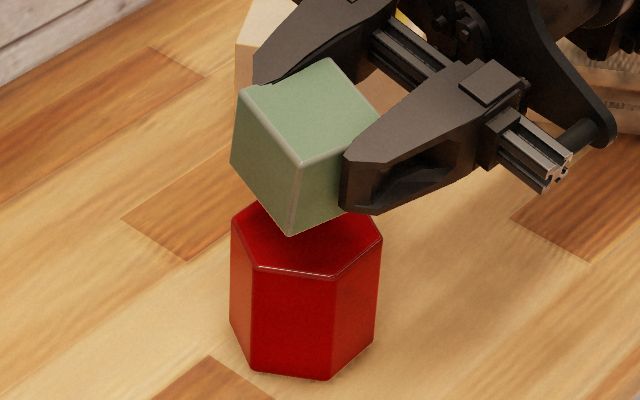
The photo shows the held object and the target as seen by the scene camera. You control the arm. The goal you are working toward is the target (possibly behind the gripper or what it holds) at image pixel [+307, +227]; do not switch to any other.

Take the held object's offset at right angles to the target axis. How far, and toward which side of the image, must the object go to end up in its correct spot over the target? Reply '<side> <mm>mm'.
right 2.1mm

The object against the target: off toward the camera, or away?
toward the camera

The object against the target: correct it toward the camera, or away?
away

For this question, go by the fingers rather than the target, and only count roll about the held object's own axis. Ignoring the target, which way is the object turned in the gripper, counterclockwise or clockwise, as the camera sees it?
It's turned clockwise in the gripper.

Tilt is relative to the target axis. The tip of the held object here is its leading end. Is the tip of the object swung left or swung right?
It's swung left.

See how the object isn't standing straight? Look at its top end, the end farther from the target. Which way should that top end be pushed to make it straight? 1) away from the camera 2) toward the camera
1
